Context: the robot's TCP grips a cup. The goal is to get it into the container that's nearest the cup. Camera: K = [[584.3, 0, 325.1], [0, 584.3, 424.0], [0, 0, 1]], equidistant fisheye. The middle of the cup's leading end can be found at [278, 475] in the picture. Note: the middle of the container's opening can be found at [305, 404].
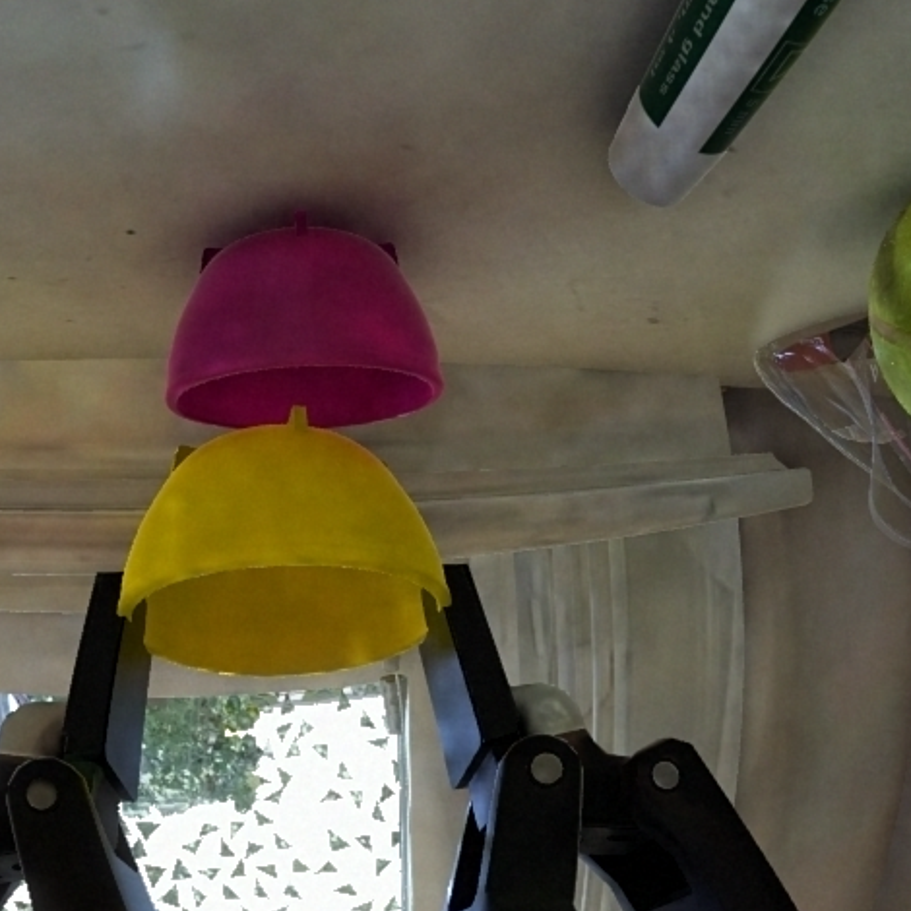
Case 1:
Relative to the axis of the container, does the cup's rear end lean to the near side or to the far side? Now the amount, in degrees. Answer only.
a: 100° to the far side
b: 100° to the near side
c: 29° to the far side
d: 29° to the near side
d
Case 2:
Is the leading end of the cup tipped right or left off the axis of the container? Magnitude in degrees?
0°
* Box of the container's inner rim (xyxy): [176, 366, 433, 429]
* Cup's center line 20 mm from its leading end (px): [282, 562]
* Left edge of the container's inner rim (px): [178, 410]
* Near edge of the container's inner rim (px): [307, 366]
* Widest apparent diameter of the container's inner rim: 257 px
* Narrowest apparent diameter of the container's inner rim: 62 px
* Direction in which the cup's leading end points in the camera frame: [-0.08, -0.76, 0.64]
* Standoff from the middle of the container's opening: 14.9 mm
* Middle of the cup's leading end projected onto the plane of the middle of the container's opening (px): [276, 405]
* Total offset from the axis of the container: 6.1 mm
